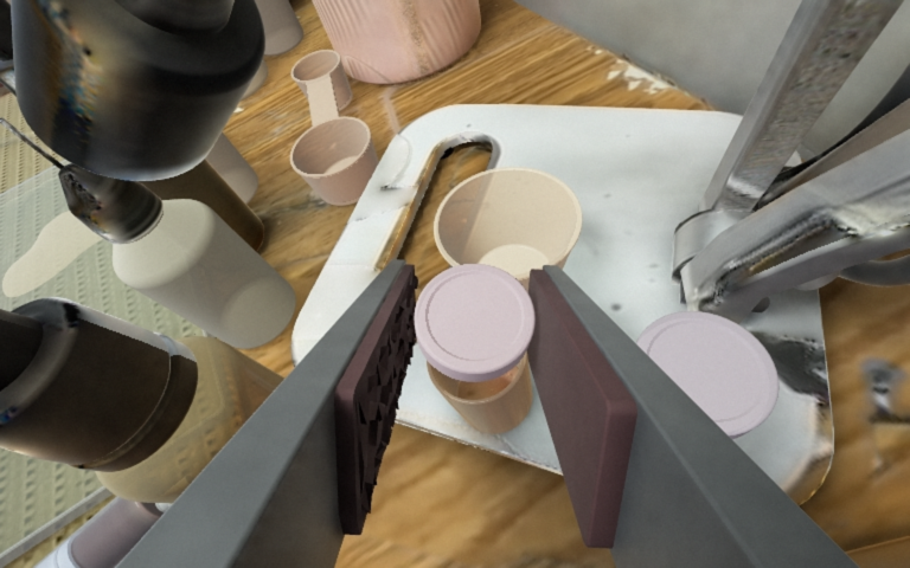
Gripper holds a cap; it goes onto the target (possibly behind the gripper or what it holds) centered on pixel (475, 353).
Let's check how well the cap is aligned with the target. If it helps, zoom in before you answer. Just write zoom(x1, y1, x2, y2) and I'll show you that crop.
zoom(400, 230, 630, 460)
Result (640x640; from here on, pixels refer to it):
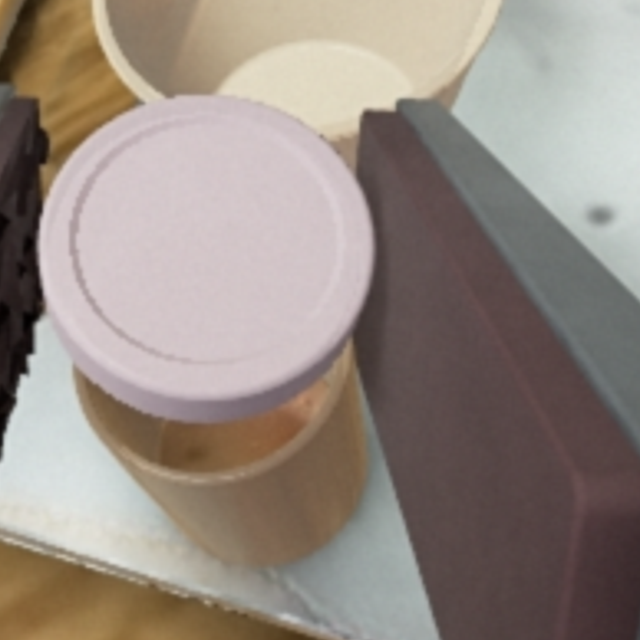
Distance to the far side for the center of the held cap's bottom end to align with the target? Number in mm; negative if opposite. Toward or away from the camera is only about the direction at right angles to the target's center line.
-4
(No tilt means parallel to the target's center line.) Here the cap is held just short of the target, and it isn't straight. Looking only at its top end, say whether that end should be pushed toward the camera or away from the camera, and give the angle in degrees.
Away from the camera, 5.5°
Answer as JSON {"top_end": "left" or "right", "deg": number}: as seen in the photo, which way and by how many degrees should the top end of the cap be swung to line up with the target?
{"top_end": "left", "deg": 9.9}
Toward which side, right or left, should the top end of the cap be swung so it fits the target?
left
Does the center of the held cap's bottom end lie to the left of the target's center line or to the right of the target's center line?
Right
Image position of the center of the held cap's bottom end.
(203, 266)
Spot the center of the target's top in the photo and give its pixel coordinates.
(208, 343)
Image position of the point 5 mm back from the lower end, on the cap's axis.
(205, 237)
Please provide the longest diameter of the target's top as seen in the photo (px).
285
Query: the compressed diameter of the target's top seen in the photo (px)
263
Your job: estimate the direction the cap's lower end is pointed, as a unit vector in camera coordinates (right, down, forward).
[0.00, 0.48, 0.88]
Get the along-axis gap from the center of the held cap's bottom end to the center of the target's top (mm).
5
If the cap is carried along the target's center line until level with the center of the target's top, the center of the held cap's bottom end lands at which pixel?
(213, 293)
